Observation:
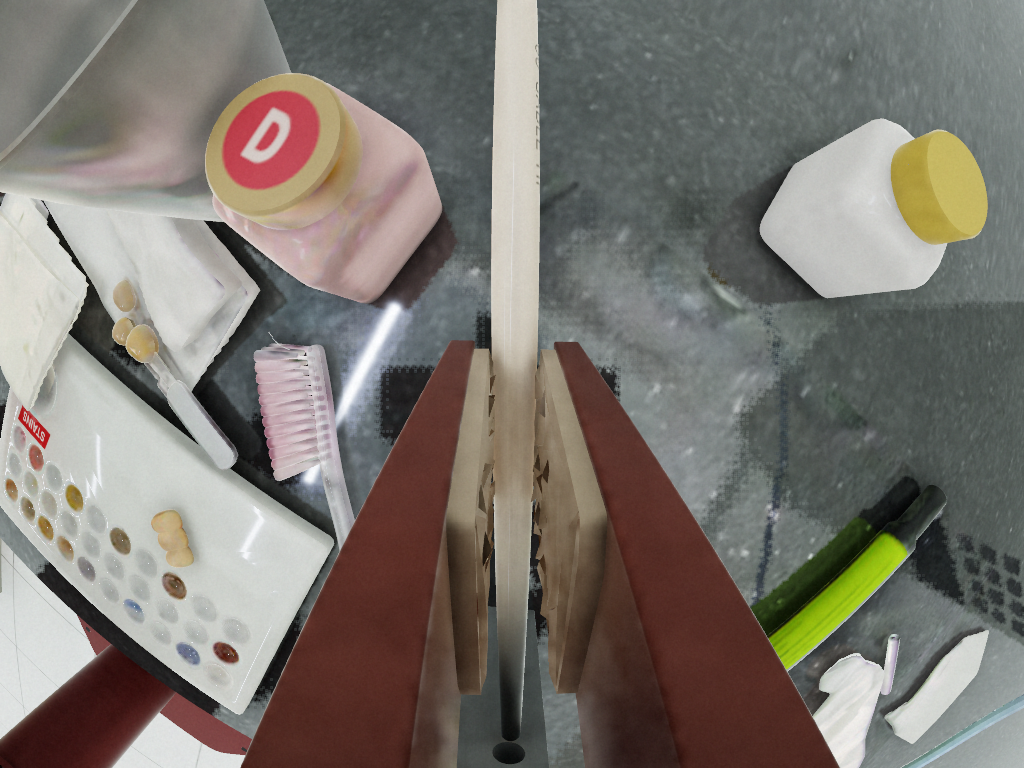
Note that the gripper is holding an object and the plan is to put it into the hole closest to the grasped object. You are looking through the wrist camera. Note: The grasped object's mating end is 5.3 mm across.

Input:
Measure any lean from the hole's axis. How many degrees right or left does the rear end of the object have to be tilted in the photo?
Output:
4° right.
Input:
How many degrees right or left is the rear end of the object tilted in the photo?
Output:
4° left.
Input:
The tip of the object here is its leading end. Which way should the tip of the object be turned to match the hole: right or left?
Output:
Left
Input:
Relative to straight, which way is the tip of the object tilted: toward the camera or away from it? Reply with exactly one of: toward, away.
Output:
away
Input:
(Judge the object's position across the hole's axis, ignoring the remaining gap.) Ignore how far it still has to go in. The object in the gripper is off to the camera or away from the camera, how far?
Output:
Away from the camera, 4.7 mm.
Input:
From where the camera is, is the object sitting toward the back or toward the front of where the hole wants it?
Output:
back
